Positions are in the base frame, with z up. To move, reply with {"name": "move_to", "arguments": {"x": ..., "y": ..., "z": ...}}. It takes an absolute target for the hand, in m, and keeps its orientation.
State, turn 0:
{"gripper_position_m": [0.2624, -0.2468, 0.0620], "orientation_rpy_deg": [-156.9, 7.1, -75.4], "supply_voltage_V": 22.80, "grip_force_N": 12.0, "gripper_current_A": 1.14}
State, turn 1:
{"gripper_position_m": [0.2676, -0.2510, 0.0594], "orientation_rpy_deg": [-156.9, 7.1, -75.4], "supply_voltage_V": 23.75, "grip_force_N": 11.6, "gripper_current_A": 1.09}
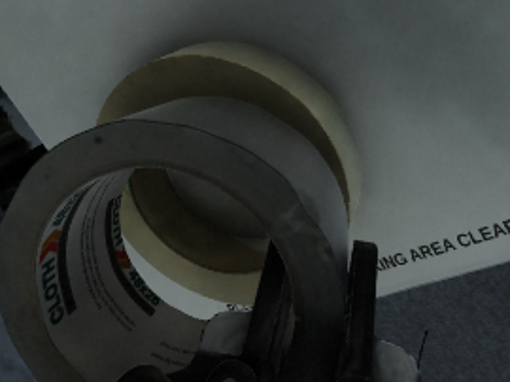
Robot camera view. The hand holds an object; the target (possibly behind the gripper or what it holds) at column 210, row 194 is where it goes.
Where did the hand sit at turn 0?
[0.2624, -0.2468, 0.0620]

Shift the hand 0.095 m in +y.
{"name": "move_to", "arguments": {"x": 0.2676, "y": -0.1560, "z": 0.0594}}

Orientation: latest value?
[-156.9, 7.1, -75.4]
